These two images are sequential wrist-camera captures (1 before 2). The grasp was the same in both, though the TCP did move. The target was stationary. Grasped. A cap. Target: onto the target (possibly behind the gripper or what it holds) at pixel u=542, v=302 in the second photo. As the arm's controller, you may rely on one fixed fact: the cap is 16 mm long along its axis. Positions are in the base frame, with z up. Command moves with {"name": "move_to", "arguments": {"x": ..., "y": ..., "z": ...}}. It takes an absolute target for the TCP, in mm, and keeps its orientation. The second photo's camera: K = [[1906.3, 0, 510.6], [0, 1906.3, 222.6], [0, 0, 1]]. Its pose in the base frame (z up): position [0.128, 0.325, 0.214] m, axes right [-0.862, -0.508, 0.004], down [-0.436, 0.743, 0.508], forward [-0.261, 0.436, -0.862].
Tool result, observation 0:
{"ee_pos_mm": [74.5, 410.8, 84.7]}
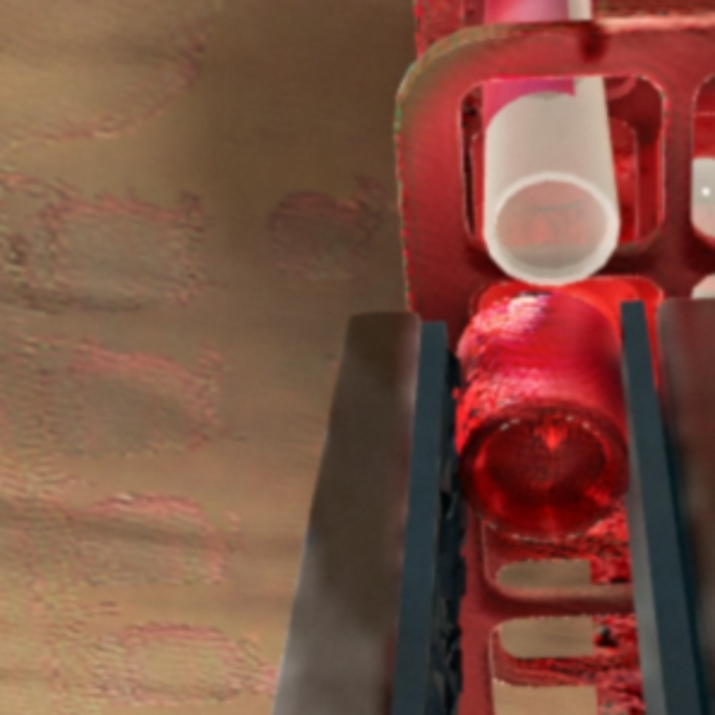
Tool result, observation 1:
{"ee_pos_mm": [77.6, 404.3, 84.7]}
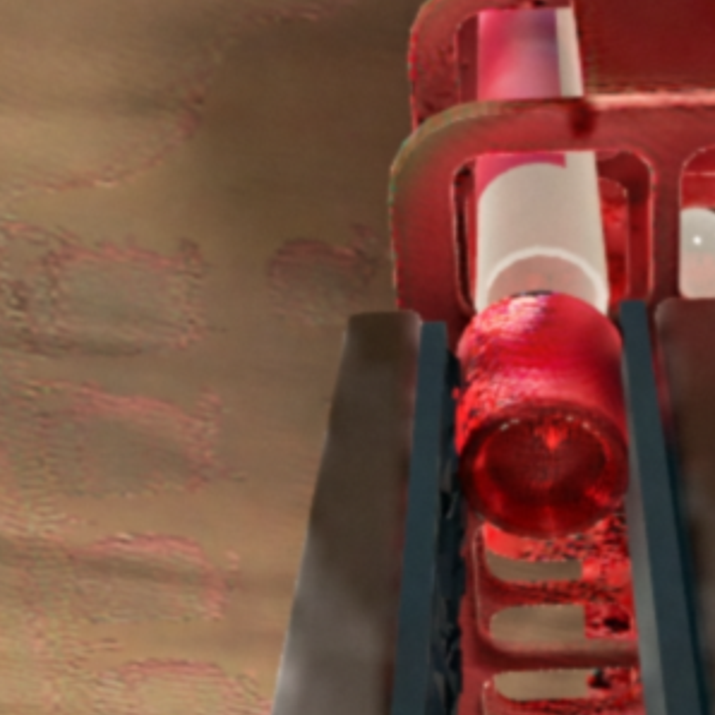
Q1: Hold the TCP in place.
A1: {"name": "move_to", "arguments": {"x": 77.6, "y": 404.3, "z": 84.7}}
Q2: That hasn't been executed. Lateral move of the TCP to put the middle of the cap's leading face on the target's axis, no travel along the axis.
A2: {"name": "move_to", "arguments": {"x": 80.0, "y": 400.0, "z": 84.7}}
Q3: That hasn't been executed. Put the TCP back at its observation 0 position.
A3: {"name": "move_to", "arguments": {"x": 74.5, "y": 410.8, "z": 84.7}}
